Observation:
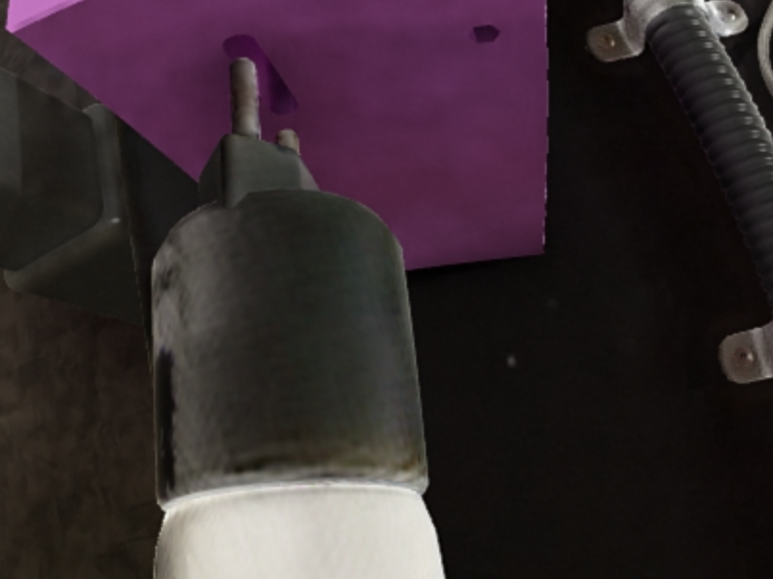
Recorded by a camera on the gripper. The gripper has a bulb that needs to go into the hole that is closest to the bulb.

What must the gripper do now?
Swing the bulb's rear end 8° farther from the camera, pivoting on its leading end. Move the bulb 2.8 mm closer to the camera. Then guide it straight in.
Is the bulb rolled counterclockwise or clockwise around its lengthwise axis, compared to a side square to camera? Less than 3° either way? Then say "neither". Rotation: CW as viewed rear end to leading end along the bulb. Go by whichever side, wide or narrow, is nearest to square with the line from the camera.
counterclockwise
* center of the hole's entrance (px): (263, 77)
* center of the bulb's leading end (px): (265, 101)
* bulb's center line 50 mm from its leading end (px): (288, 405)
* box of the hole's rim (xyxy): [223, 34, 298, 114]
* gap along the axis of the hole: 2.7 mm
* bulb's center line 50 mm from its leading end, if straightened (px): (292, 416)
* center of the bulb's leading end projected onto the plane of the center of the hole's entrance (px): (263, 87)
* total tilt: 8°
